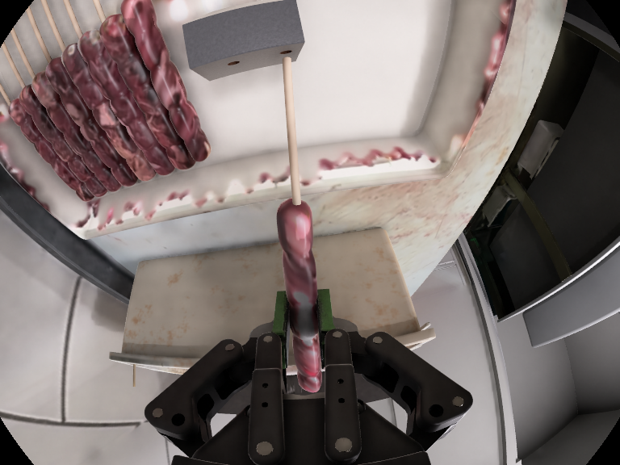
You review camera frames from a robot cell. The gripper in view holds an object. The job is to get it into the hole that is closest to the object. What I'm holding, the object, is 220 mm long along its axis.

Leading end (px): (286, 58)
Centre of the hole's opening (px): (286, 52)
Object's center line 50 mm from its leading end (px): (293, 158)
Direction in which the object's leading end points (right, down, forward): [-0.06, -0.94, -0.33]
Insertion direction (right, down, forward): [-0.18, -0.87, -0.45]
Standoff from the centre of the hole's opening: 3 mm
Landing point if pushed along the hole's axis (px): (285, 52)
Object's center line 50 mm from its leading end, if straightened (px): (305, 155)
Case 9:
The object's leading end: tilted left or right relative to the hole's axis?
Right
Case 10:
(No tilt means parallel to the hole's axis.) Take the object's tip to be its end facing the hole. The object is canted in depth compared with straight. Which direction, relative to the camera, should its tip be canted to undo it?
Toward the camera
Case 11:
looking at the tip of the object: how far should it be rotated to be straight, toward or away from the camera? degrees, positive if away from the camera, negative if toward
-8°
